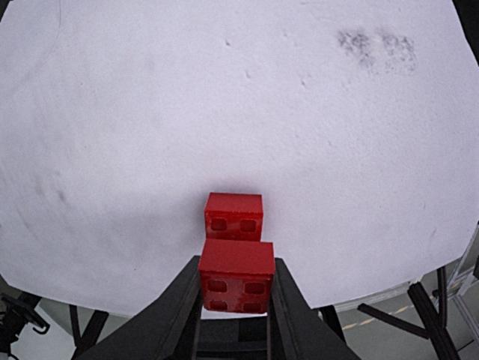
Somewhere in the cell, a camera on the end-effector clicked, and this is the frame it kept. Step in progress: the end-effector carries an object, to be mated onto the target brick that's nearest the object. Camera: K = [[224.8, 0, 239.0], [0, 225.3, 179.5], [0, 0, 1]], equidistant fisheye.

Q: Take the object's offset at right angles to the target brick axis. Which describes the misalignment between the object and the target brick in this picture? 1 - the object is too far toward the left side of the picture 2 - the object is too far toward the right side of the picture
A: 2
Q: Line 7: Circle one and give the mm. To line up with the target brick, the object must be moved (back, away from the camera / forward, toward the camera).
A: Forward, toward the camera, 3.1 mm
